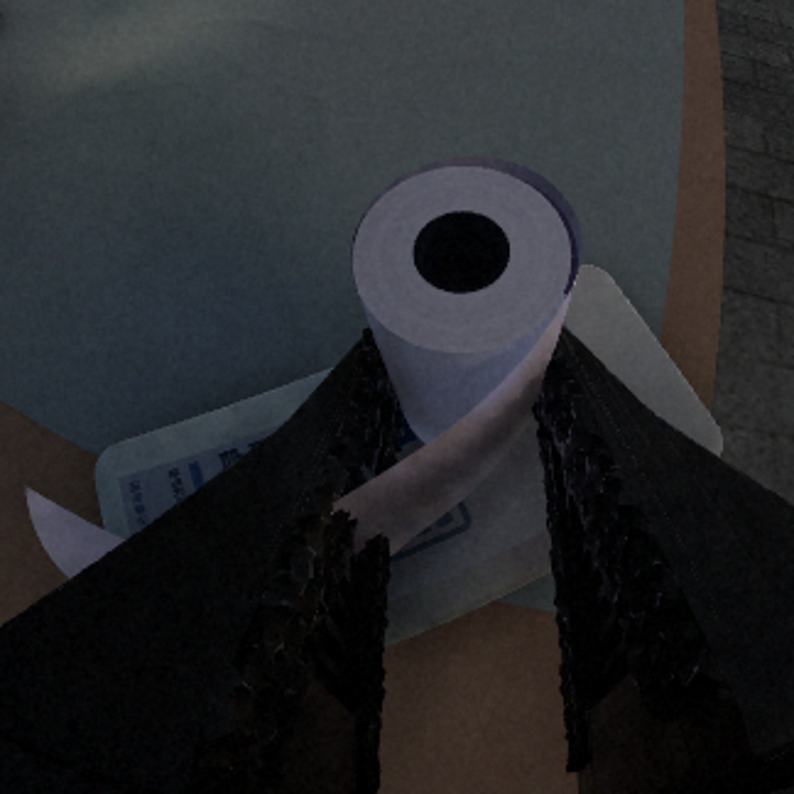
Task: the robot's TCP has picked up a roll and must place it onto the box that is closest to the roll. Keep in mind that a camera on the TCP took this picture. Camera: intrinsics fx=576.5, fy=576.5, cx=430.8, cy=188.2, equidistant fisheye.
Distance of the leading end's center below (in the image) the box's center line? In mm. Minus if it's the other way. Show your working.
Leading end at (388, 487), box at (401, 478)
Gap along the axis ≈ 13.7 mm
Pushed straight on, it lands at (393, 499)
Its miss has a component of 20.8 px down in the image
Scale that way ≈ 4.34 px/mm
Offset = 20.8 / 4.34 = 4.8 mm
Answer: 4.8
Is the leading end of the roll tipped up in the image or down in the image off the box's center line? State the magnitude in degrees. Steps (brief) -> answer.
Leading end at (388, 487)
50 mm back along its center line: (330, 420)
If it were straight, that would be at (351, 401)
The difference has a component of 20.1 px down in the image
At about 8.01 px/mm, that's 20.1 / 8.01 = 2.5 mm
Its back end leans asin(2.5 / 50) = 3° that way, so its leading end points up in the image
Answer: Up, 3°
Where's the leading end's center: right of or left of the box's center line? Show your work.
Leading end at (388, 487), box at (401, 478)
Gap along the axis ≈ 13.7 mm
Pushed straight on, it lands at (393, 499)
Its miss has a component of 7.7 px left
Scale that way ≈ 4.62 px/mm
Offset = 7.7 / 4.62 = 1.7 mm
Answer: Left
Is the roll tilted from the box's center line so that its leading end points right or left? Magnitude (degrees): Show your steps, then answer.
Leading end at (388, 487)
50 mm back along its center line: (330, 420)
If it were straight, that would be at (351, 401)
The difference has a component of 19.2 px left
At about 8.52 px/mm, that's 19.2 / 8.52 = 2.3 mm
Its back end leans asin(2.3 / 50) = 3° that way, so its leading end points right
Answer: Right, 3°
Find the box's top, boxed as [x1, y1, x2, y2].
[88, 253, 735, 705]
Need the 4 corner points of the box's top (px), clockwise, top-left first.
(88, 450), (595, 253), (735, 447), (155, 705)
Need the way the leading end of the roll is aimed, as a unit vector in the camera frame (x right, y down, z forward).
[0.06, 0.62, 0.78]
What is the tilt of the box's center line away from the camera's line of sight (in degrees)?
13°
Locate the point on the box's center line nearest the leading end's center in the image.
(397, 464)
